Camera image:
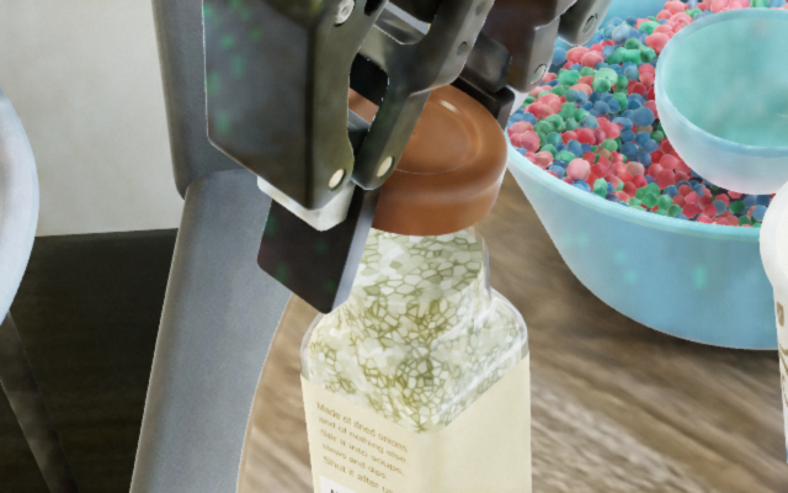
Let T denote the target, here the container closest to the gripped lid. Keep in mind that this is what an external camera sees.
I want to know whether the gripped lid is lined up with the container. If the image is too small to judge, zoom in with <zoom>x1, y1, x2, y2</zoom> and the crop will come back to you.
<zoom>250, 60, 680, 490</zoom>
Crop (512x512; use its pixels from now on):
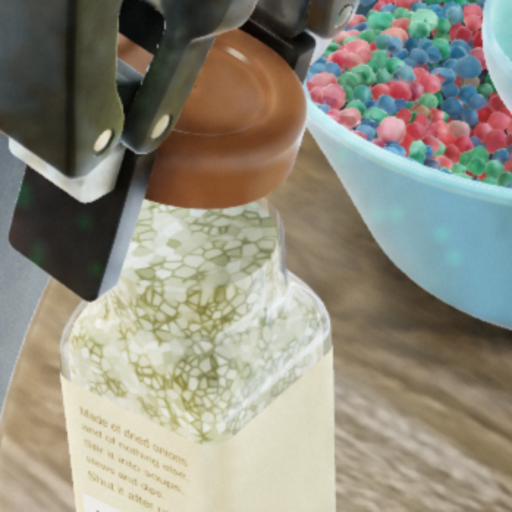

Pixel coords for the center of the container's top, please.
(189, 232)

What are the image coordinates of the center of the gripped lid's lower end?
(177, 131)

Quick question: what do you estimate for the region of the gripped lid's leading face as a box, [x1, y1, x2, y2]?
[56, 57, 295, 211]

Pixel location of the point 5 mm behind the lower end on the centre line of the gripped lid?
(182, 110)

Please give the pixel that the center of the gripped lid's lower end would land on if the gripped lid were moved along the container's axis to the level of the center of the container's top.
(186, 257)

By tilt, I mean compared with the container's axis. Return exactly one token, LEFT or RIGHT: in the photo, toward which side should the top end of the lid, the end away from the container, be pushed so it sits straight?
LEFT

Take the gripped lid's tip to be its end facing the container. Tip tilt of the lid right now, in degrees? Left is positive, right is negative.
+14°

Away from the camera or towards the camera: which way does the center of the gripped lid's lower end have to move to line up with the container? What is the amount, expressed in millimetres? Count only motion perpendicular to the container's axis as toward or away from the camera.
Away, 8 mm

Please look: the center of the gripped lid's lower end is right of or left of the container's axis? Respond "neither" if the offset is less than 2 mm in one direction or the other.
neither

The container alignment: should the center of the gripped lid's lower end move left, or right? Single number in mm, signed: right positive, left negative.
1

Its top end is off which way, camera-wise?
Toward the camera.

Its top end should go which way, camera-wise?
Away from the camera.
